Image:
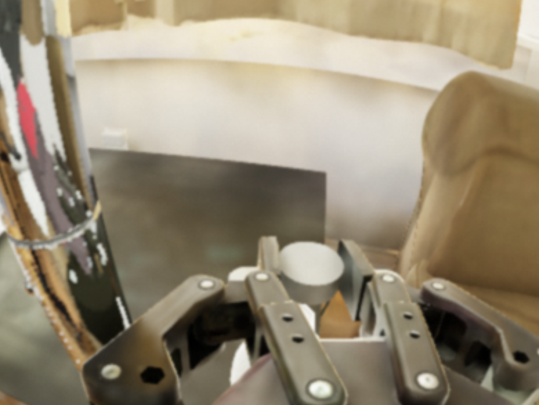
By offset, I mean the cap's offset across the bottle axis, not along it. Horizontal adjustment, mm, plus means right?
-4.1 mm
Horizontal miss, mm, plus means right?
4.1 mm
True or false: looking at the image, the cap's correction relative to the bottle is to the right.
False
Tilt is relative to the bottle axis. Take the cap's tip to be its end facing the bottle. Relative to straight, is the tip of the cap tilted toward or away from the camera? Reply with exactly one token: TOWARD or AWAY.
TOWARD
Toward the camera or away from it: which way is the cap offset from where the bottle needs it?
Away
